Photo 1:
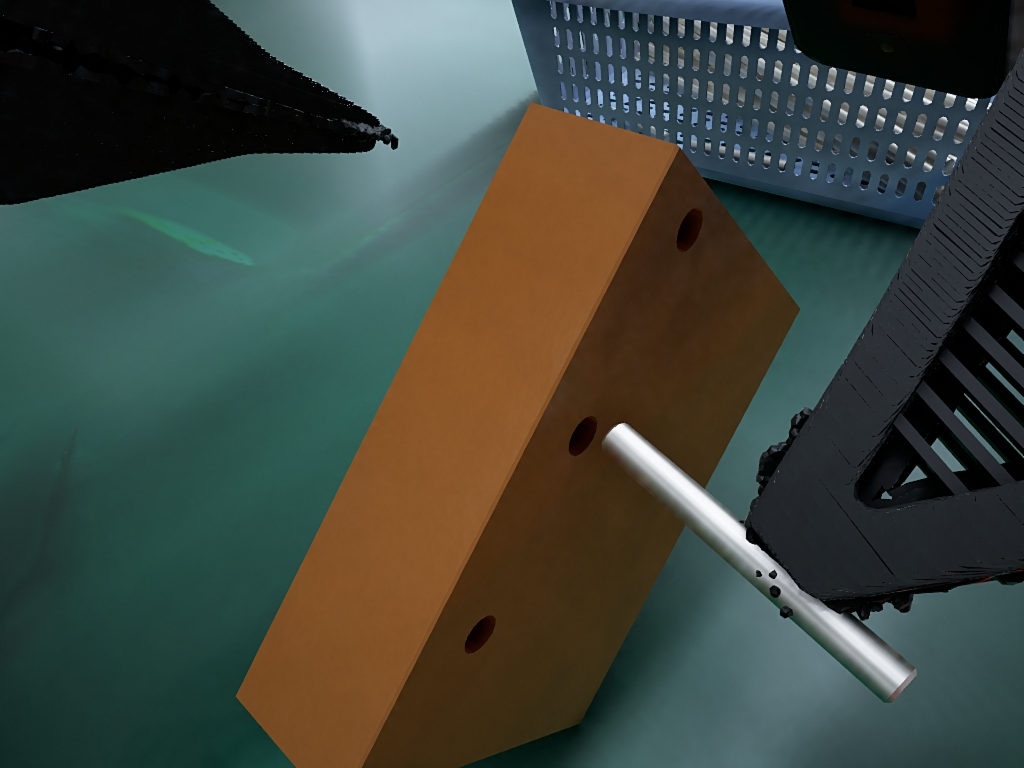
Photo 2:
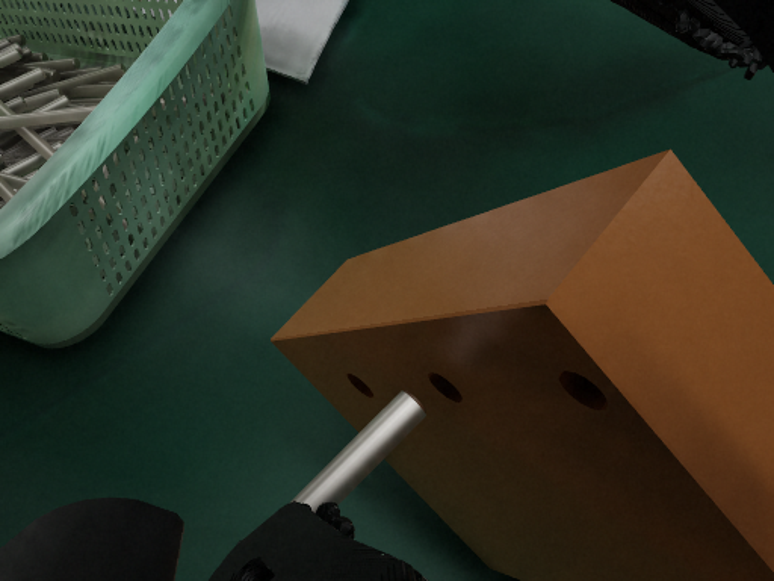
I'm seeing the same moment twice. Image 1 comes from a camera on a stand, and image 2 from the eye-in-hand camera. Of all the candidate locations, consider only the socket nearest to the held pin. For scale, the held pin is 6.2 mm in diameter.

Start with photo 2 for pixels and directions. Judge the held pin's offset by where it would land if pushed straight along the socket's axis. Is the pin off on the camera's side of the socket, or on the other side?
the camera's side

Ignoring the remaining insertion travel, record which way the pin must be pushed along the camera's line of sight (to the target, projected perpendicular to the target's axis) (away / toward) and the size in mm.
Away, 4.1 mm

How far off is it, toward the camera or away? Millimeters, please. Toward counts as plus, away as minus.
+4.1 mm

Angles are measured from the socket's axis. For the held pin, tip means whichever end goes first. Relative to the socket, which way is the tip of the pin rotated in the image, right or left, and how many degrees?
Right, 5 degrees

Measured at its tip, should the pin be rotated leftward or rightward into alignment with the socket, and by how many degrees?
Leftward, 5°

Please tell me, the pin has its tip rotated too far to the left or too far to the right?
Too far to the right.

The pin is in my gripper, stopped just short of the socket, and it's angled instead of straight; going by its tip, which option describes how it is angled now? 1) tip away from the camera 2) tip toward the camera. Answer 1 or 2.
2

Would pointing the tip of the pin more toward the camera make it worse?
Yes

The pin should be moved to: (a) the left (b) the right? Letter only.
b

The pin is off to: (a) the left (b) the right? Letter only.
a
